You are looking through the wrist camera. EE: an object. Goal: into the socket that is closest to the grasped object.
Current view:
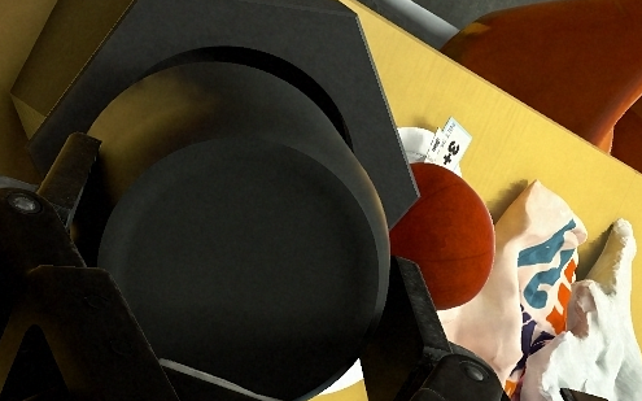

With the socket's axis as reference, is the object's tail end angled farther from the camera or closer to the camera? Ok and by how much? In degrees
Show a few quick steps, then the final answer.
If it were straight, the object would be seen about 22° from end-on
It's seen about 12° from end-on
Its tail end leans 22 - 12 = 10° closer to the camera, so its leading end points farther from the camera
Final answer: 10 deg closer
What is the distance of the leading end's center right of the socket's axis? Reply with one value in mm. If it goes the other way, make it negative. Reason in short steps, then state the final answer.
Leading end at (216, 204), socket at (227, 173)
Gap along the axis ≈ 28.1 mm
Pushed straight in, it lands at (214, 171)
Its miss has a component of 12.3 px left
Scale that way ≈ 3.17 px/mm
Offset = 12.3 / 3.17 = 3.9 mm
Final answer: -3.9
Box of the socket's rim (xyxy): [96, 46, 354, 287]
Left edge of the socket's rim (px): (96, 181)
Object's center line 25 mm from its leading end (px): (222, 224)
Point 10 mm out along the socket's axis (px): (228, 184)
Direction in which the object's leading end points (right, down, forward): [-0.10, -0.12, 0.99]
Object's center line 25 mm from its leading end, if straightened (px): (217, 241)
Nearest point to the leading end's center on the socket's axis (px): (230, 206)
